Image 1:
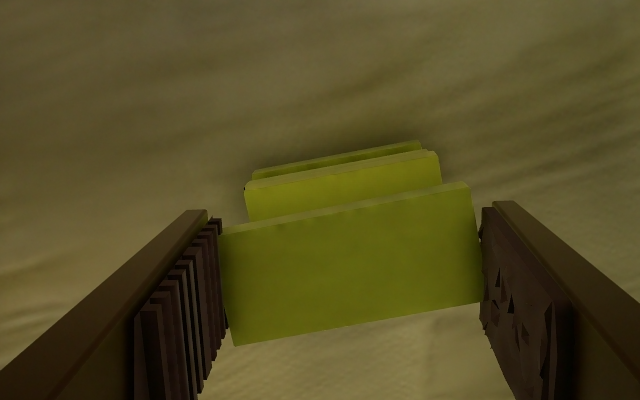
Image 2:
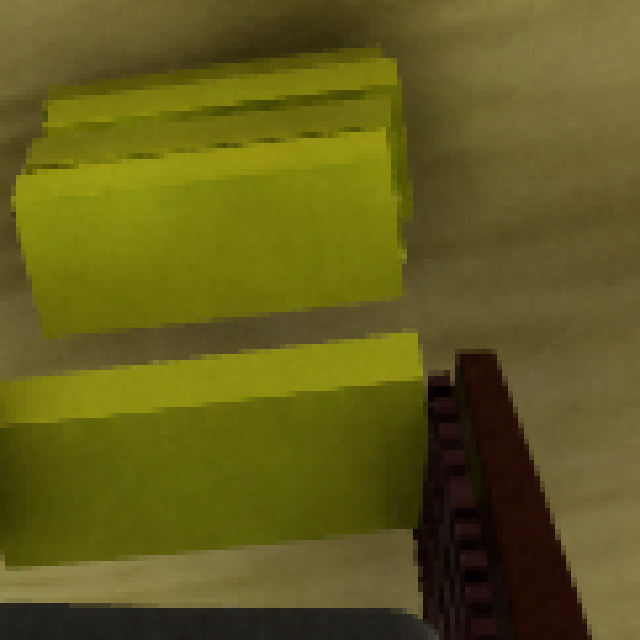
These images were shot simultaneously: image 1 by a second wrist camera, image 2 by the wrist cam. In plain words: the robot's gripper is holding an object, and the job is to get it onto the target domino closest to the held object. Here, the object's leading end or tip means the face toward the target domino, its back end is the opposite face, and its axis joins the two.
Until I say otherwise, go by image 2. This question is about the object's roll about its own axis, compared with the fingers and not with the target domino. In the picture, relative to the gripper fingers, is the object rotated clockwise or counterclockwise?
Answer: It's rotated counterclockwise.
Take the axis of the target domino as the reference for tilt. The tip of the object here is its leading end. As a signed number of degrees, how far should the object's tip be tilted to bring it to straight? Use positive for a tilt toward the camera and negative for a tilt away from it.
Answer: -2°
